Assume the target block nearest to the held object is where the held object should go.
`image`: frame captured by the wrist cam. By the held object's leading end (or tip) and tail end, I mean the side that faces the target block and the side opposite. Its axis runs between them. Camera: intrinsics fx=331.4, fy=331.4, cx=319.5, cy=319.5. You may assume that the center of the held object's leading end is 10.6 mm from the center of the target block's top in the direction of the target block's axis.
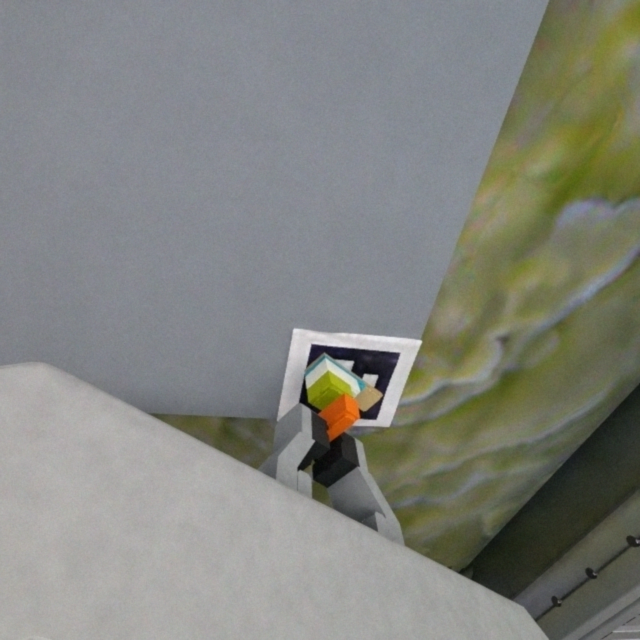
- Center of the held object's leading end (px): (325, 416)
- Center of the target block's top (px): (331, 402)
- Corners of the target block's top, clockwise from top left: (311, 405), (331, 387), (352, 400), (332, 417)
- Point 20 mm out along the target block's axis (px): (338, 435)
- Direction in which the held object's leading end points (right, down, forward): [-0.02, -0.51, 0.86]
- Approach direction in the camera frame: [-0.12, -0.48, 0.87]
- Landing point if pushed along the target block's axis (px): (323, 400)
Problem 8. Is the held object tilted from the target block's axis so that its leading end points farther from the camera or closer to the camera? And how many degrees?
0°
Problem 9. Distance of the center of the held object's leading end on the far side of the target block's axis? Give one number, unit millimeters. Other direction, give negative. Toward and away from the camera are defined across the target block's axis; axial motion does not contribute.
-2.7
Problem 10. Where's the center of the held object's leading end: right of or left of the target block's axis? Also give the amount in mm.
Left, 3.9 mm
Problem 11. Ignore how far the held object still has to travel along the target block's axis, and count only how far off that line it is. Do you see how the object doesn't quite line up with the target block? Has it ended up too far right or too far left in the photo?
It's ended up too far left.
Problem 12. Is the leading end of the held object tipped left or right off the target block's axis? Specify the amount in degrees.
Right, 6°
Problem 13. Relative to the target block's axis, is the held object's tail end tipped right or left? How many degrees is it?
Left, 6°
